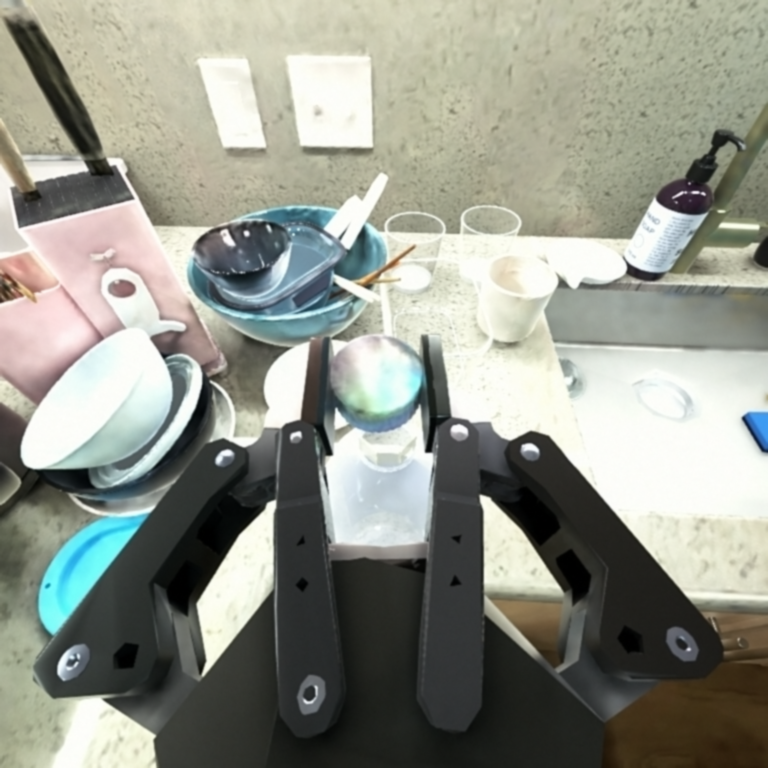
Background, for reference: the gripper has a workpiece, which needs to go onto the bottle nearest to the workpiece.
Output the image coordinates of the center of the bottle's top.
(387, 426)

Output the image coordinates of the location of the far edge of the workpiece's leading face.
(377, 355)

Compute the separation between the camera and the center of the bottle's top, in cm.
17.9 cm

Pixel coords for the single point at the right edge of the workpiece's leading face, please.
(422, 392)

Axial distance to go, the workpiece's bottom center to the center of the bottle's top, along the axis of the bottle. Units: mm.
34 mm

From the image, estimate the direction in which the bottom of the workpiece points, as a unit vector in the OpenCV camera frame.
[-0.01, 0.50, 0.87]

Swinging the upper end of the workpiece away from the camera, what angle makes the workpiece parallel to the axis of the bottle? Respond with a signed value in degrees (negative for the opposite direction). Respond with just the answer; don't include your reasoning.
8.7

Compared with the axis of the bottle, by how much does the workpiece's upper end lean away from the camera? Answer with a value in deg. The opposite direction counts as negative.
-8.7

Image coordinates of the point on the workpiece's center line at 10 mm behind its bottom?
(377, 378)

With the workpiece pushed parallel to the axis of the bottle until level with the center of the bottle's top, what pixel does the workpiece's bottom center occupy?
(378, 438)

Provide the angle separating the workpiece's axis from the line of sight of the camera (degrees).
28.7

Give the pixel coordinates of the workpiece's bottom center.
(377, 392)

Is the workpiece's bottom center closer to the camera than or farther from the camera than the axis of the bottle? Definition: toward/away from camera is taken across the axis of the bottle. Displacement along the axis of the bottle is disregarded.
Closer

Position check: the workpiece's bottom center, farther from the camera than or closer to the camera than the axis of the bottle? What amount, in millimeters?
6 mm closer

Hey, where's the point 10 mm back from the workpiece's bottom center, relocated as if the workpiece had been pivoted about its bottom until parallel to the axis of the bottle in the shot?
(377, 375)
